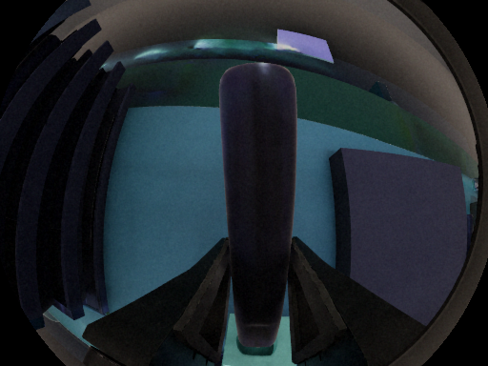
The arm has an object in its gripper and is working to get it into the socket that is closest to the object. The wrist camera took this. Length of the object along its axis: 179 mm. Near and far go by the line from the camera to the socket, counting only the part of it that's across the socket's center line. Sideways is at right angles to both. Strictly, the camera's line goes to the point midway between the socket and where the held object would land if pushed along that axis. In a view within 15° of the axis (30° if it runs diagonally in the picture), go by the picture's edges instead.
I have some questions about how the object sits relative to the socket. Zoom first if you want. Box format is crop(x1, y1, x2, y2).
crop(180, 186, 360, 366)
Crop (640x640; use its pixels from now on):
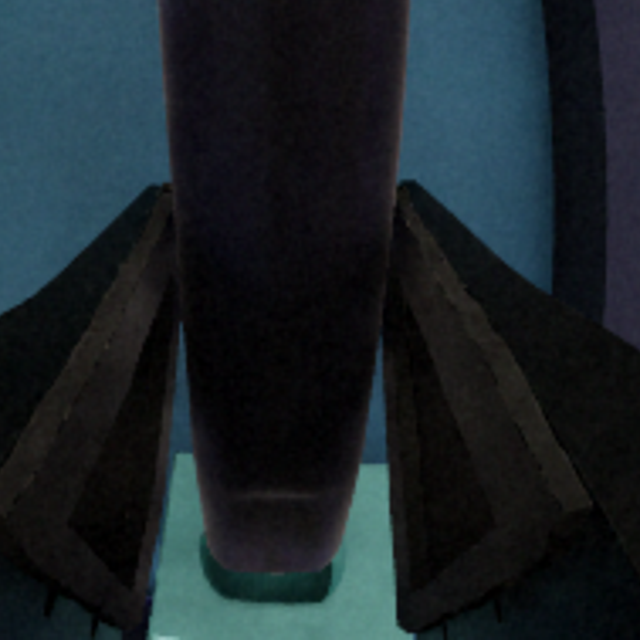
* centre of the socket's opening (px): [274, 549]
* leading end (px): [274, 526]
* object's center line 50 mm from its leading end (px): [279, 416]
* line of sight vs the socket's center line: 21 degrees

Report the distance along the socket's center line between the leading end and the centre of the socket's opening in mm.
Can't tell exactly from this far: roughly 5 to 24 mm. A closer look would help.
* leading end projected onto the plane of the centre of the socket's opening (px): [266, 541]

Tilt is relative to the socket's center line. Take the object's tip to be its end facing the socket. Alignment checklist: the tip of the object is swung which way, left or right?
right

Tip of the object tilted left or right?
Right

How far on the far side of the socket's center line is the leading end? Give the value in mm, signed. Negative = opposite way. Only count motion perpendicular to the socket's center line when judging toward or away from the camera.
1
